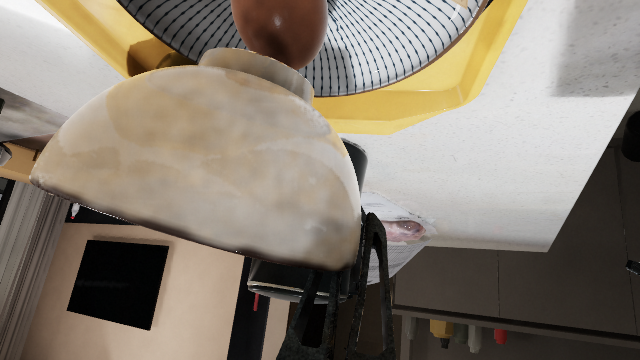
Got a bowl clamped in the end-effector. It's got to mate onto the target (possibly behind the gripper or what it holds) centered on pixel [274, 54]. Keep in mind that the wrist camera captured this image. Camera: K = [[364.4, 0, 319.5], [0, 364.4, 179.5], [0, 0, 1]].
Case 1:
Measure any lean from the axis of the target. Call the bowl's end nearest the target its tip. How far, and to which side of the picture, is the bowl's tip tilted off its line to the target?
5° to the right

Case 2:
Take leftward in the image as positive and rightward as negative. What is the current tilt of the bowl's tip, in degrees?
-5°

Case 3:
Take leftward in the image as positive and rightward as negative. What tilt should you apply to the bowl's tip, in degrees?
5°

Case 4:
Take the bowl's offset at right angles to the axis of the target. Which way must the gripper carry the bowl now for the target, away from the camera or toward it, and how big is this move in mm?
Away from the camera, 5 mm.

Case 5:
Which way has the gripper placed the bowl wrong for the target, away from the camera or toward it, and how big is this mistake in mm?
Toward the camera, 5 mm.

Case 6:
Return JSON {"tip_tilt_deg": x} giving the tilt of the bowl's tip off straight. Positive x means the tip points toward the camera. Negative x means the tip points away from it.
{"tip_tilt_deg": 11}

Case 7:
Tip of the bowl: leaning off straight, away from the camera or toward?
Toward

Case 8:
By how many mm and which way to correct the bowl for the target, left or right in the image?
4 mm right
